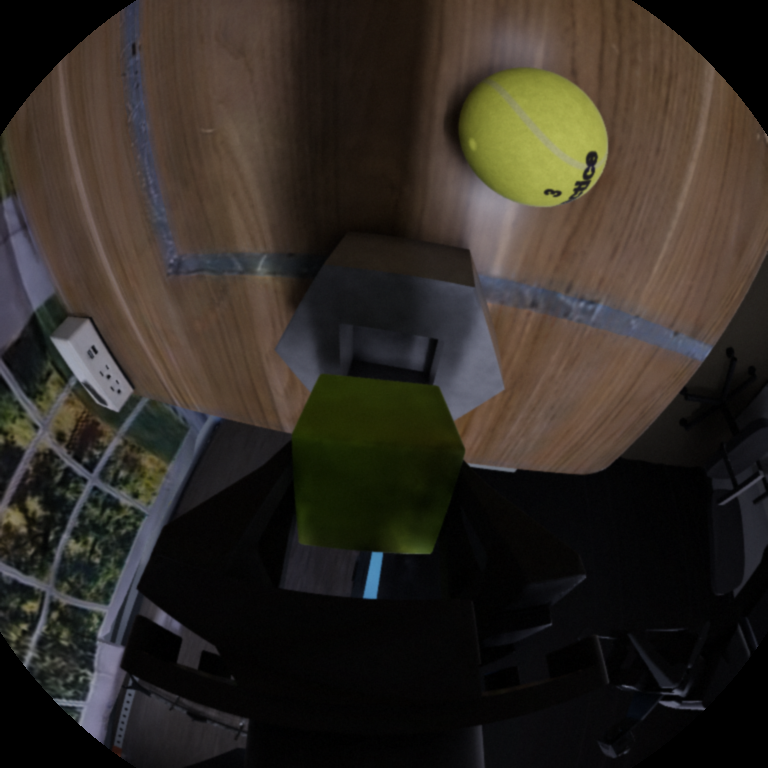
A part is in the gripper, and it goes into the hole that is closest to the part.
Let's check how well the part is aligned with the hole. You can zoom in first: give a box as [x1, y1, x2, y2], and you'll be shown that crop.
[190, 260, 540, 610]
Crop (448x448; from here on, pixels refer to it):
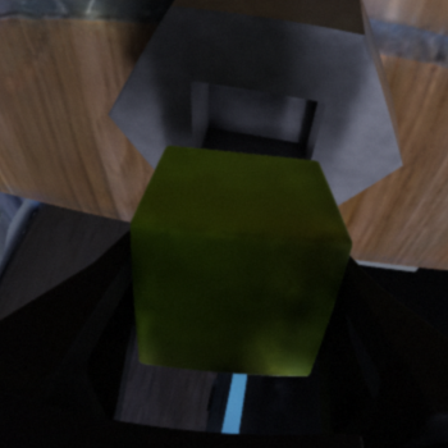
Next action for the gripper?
Tilt the part's rear end 5.6° to the left and 26.1° further from the camera, pivoting on its leading end. Shift the part 1.0 mm further from the camera. Then push it straight in.
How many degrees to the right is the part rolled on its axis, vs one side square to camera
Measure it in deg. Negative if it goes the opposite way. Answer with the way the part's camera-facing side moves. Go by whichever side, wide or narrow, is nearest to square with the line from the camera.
4.3
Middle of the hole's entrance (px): x=252, y=139
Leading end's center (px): x=235, y=218
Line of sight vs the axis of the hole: 45.5°
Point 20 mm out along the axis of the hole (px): x=245, y=171
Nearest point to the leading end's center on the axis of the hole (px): x=234, y=219
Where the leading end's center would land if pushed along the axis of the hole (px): x=253, y=138
